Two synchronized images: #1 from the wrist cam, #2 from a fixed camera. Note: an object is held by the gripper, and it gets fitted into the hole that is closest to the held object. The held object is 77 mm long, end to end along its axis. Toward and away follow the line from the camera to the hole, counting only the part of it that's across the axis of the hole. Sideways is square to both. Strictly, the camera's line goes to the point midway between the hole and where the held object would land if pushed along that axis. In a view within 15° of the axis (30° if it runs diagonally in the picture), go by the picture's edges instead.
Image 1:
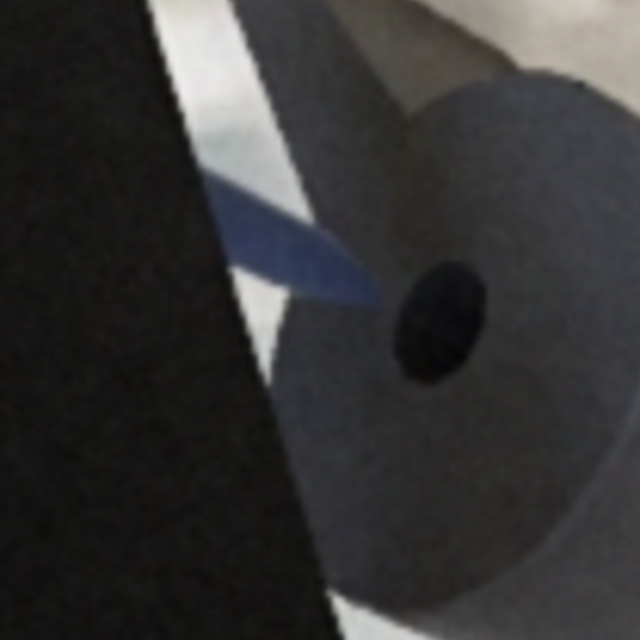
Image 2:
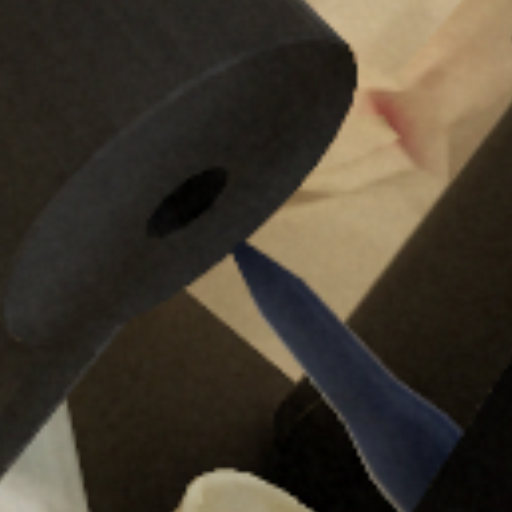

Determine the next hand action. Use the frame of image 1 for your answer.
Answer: Shift the object 1.5 mm farther from the camera. Then guide it straight in.
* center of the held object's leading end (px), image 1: [377, 295]
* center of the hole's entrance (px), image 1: [439, 321]
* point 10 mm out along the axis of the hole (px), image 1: [352, 276]
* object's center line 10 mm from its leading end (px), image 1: [284, 250]
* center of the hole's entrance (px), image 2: [187, 203]
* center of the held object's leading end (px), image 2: [238, 246]
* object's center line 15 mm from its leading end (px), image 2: [329, 353]
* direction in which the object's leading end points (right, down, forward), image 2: [-0.58, -0.71, 0.41]
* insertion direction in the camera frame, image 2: [-0.56, -0.70, 0.44]
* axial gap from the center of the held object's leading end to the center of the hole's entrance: 8.0 mm
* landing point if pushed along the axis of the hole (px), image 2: [193, 193]
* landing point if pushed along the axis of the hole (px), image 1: [446, 331]
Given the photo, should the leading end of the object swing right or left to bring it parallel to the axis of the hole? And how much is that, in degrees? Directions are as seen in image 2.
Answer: 0°
